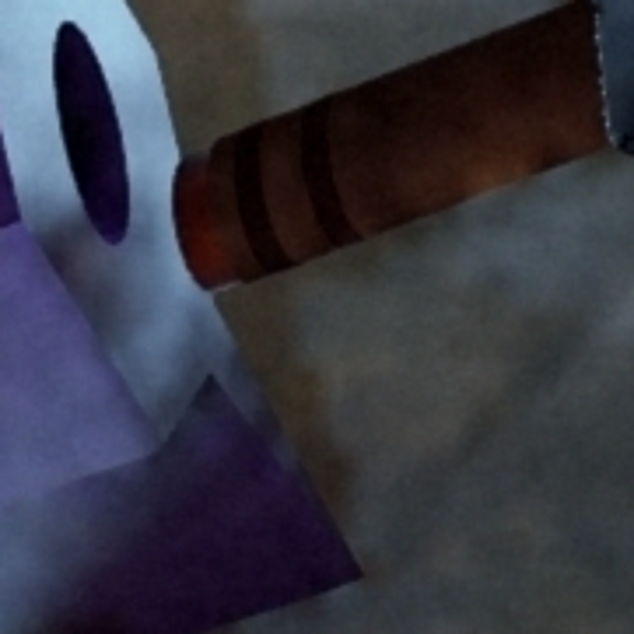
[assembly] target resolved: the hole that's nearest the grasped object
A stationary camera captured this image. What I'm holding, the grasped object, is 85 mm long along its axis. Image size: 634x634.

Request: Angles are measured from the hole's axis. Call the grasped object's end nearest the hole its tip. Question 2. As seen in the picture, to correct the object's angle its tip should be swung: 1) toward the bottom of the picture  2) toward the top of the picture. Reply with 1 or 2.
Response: 2
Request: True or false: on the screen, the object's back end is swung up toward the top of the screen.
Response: True
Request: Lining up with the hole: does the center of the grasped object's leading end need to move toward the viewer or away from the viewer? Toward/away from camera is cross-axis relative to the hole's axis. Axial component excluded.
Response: toward
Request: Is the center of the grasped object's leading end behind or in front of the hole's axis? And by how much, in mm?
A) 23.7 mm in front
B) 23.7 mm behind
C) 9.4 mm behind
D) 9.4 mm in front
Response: C
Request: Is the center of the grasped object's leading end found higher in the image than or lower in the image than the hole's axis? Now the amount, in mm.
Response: lower, 8.0 mm
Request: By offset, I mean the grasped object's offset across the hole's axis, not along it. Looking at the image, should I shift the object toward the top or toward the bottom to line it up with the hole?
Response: Shift it toward the top of the image.
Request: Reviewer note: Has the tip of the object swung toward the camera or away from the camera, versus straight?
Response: The tip has swung 3.0° away from the camera.
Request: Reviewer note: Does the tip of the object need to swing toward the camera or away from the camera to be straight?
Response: The tip needs to swing 3.0° toward the camera.
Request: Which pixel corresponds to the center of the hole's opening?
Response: [91, 132]
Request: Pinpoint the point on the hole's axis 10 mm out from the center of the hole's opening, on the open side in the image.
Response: [231, 83]
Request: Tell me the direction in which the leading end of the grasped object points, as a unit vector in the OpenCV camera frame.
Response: [-0.89, 0.30, 0.35]
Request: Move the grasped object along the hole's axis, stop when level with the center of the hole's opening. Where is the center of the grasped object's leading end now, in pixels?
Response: [167, 234]
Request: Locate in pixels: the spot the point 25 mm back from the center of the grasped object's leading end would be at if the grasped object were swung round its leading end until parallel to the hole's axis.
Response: [538, 108]
